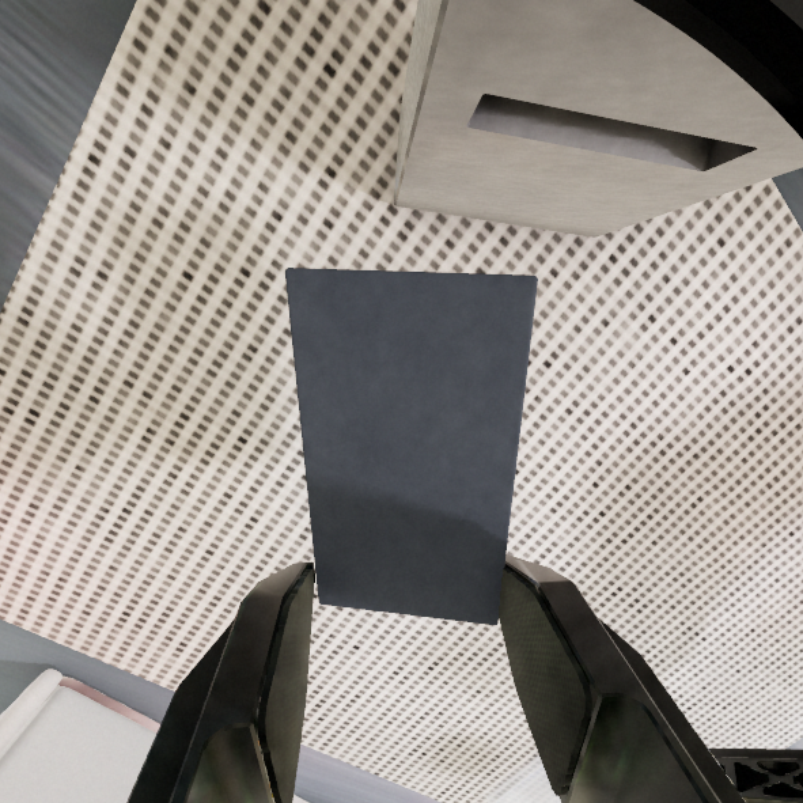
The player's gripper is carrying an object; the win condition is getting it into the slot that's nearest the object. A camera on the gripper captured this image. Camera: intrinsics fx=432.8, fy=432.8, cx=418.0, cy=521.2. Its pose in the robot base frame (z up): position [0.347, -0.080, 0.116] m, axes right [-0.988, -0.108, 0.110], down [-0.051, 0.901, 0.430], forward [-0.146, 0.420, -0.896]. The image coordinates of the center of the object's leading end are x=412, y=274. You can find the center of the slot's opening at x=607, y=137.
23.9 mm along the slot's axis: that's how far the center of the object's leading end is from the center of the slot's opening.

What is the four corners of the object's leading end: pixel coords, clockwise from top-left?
x=283, y=267, x=539, y=274, x=531, y=280, x=307, y=273

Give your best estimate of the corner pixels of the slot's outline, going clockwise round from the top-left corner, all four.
x=483, y=93, x=759, y=148, x=704, y=171, x=465, y=127

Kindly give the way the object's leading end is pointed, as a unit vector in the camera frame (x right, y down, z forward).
[0.04, -0.91, -0.42]

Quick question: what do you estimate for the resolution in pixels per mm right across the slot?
6.0

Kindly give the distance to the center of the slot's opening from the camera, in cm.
10.4 cm

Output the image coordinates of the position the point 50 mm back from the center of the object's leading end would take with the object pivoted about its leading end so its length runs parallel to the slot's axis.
x=390, y=514

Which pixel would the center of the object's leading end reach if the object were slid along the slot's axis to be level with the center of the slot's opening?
x=427, y=109

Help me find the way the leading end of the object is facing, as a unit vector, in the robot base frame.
[0.07, -1.00, -0.01]

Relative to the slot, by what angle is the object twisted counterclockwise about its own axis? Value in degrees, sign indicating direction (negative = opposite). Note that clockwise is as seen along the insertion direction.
14

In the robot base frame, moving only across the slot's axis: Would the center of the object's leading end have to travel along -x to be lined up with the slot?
Yes

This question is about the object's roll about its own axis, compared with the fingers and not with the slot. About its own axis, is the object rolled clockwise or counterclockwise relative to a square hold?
Counterclockwise

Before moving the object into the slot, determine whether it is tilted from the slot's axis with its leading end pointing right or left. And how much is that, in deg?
Left, 4 degrees

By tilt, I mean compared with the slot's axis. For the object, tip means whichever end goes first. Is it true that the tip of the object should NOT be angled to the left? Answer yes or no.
yes

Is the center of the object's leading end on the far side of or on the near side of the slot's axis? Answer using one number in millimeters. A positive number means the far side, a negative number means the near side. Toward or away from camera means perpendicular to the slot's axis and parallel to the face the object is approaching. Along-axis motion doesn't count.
-5.1

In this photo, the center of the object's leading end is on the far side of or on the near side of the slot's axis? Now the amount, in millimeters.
Near side, 5.1 mm

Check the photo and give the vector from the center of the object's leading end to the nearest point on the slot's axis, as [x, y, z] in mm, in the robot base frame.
[-30.9, 0.0, 2.7]
